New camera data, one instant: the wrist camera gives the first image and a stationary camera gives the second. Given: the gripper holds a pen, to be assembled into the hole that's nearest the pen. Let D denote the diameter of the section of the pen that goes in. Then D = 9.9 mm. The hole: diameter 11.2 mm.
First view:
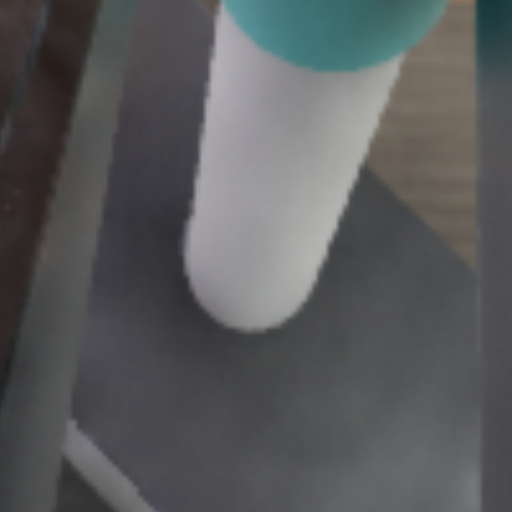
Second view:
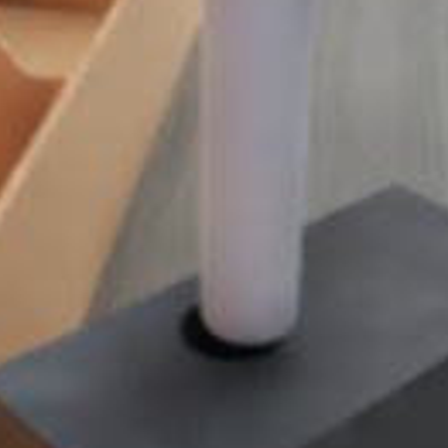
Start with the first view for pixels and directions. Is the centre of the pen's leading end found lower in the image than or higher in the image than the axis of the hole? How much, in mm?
Lower, 1.7 mm
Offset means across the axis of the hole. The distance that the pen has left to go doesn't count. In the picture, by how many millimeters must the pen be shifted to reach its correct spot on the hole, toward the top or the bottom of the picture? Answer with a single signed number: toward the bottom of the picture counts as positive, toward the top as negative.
-1.7 mm
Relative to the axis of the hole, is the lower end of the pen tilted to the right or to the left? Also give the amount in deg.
0°
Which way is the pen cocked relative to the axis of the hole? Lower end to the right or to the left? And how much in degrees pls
0°
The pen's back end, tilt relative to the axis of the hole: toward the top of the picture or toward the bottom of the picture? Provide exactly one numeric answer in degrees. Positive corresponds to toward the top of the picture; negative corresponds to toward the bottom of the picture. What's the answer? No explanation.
1
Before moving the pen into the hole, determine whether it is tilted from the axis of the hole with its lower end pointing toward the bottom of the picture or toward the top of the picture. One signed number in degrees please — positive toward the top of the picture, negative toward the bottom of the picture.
-1
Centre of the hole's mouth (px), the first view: (255, 243)
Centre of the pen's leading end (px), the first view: (251, 263)
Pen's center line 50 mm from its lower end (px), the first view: (292, 105)
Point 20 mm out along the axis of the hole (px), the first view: (268, 192)
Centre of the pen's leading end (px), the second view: (248, 321)
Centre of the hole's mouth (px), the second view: (232, 328)
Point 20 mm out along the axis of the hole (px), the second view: (238, 158)
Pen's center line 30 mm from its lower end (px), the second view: (257, 49)
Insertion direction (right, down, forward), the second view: [-0.04, 0.84, 0.53]
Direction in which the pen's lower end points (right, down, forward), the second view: [-0.03, 0.85, 0.53]
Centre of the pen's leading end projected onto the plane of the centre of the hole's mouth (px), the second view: (248, 331)
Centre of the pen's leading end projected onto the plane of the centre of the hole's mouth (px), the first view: (250, 265)
